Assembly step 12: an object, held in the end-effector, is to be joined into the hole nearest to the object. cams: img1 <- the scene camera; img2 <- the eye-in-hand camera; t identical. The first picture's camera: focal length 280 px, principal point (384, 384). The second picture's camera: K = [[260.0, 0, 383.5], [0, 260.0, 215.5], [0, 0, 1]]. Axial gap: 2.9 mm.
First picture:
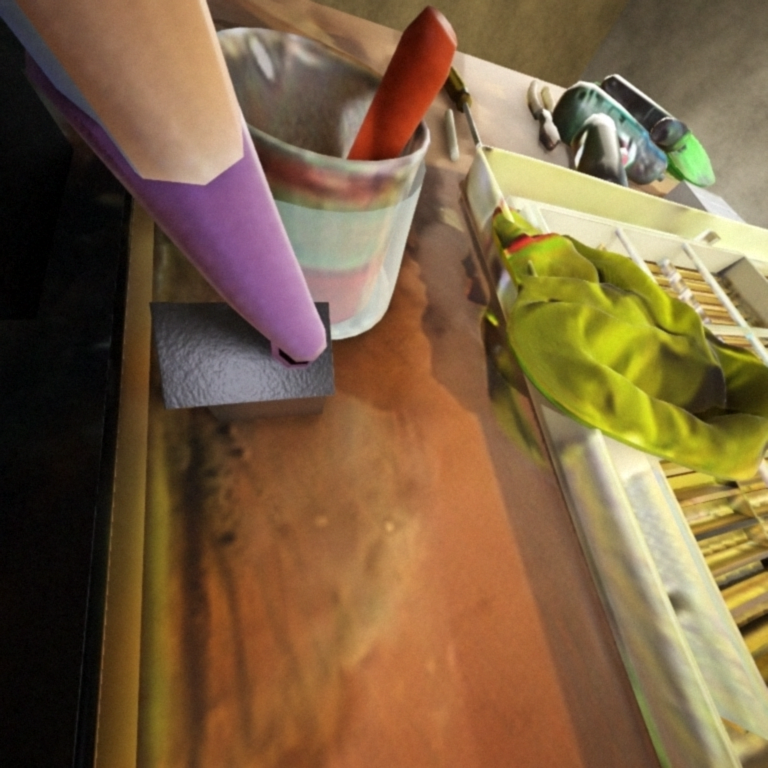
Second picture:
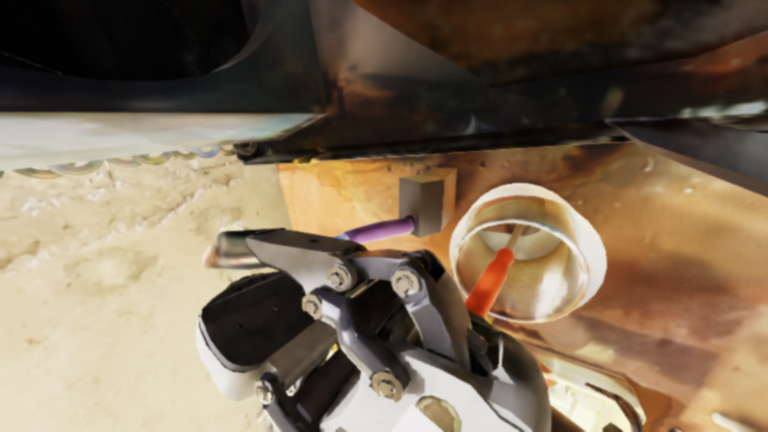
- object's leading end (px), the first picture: (304, 340)
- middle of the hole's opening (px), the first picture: (295, 344)
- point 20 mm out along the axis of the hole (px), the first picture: (291, 342)
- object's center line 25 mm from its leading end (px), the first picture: (277, 303)
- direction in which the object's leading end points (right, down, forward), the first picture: [-0.08, 0.12, 0.99]
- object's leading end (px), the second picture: (407, 225)
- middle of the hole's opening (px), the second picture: (409, 221)
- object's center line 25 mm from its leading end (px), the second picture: (387, 229)
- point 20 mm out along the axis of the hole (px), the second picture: (389, 226)
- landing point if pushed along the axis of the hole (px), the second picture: (410, 224)
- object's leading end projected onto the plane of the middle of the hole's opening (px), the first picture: (304, 340)

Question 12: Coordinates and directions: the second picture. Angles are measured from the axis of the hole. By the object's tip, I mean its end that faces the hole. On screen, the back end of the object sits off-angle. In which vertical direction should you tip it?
Down

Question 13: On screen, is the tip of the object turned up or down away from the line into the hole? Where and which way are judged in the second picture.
down

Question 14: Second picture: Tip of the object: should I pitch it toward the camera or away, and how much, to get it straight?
Toward, 16.6°

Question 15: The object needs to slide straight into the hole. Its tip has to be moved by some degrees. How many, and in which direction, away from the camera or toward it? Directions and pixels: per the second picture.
16.6 degrees, toward the camera.

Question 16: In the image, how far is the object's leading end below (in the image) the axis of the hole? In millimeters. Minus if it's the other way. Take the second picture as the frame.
3
